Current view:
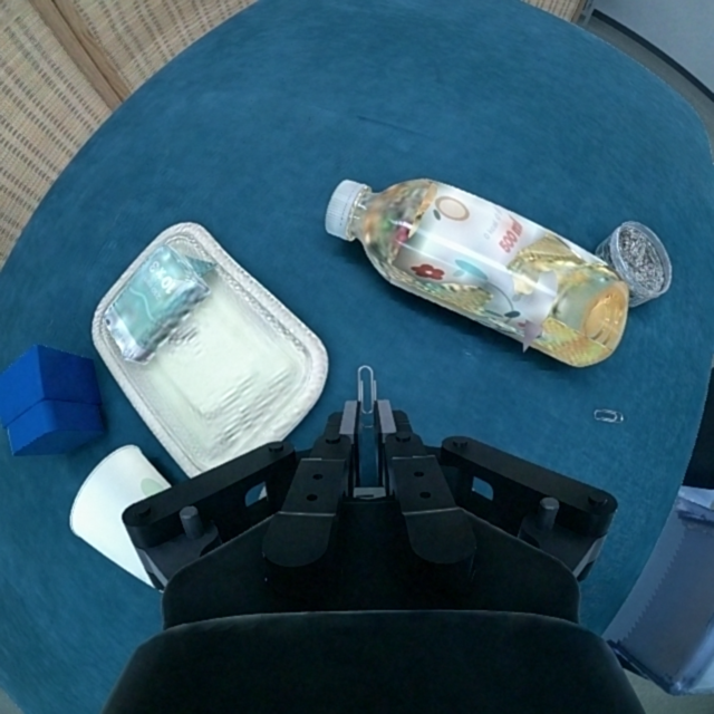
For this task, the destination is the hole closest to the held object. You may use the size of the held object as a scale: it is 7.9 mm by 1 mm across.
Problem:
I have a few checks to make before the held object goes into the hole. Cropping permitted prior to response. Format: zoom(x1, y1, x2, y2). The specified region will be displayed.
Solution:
zoom(260, 350, 440, 530)
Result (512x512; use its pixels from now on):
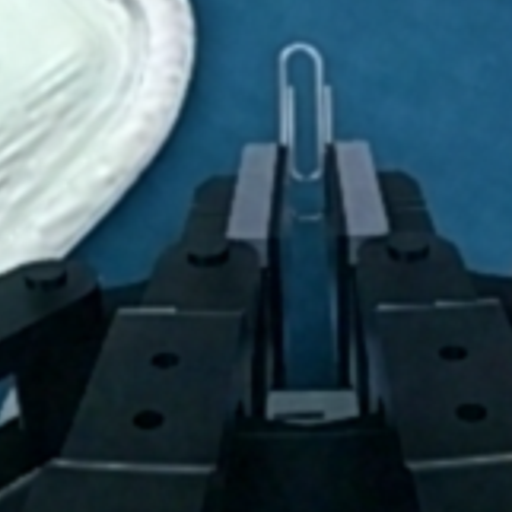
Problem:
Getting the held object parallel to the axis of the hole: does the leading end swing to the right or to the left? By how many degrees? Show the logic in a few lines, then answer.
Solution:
Leading end at (308,222)
20 mm back along its center line: (304,98)
If it were straight, that would be at (305,102)
The difference has a component of 1.0 px to the left
At about 6.41 px/mm, that's 1.0 / 6.41 = 0.2 mm
Its tail end leans asin(0.2 / 20) = 1° that way, so its leading end points to the right
Answer: 1° left
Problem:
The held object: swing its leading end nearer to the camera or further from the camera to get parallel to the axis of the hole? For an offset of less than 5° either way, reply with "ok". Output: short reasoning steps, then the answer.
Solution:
If it were straight, the held object would be seen about 67° from end-on
It's seen about 79° from end-on
Its tail end leans 79 - 67 = 12° further from the camera, so its leading end points nearer to the camera
Answer: further
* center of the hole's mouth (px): (299,415)
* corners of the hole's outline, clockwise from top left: (273,412), (325,411), (326,419), (272,419)
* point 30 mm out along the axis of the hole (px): (296,264)
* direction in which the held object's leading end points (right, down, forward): [0.03, 1.00, -0.02]
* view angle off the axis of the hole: 56°
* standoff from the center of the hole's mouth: 38.1 mm
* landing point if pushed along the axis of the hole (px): (311,419)
